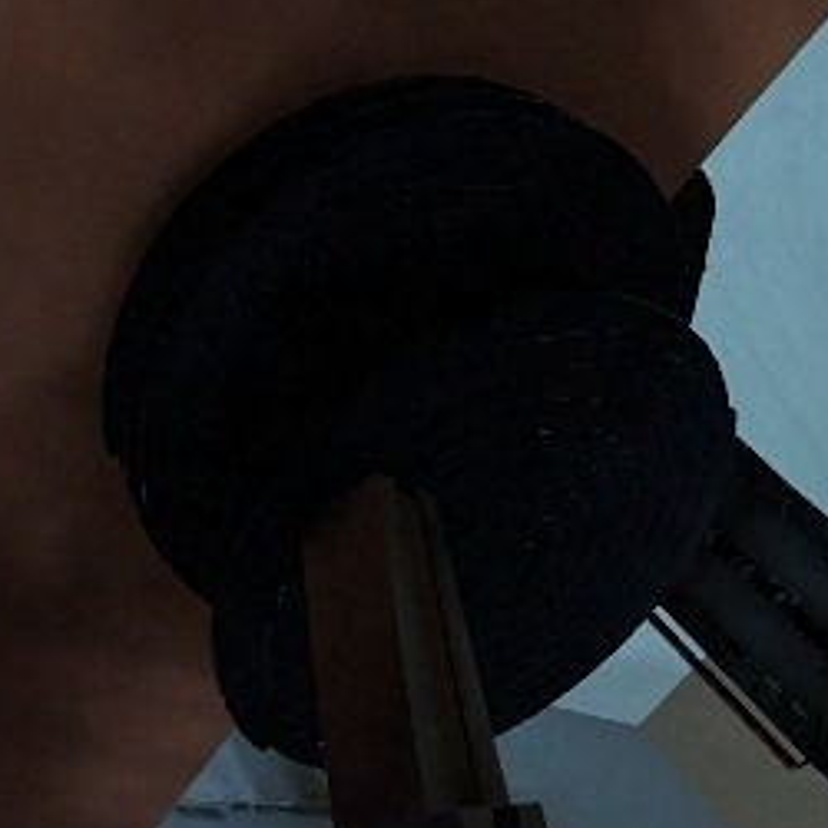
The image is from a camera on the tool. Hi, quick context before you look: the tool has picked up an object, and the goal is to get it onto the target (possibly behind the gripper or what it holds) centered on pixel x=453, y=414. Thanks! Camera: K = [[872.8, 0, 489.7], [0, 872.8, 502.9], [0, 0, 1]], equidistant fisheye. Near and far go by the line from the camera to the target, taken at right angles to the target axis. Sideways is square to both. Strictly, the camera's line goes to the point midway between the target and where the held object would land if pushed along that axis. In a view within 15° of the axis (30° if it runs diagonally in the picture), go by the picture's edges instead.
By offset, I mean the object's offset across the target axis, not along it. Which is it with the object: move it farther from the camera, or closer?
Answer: Move it closer to the camera, 21.6 mm.
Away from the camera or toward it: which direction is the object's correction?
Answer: Toward the camera.
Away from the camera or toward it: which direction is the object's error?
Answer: Away from the camera.
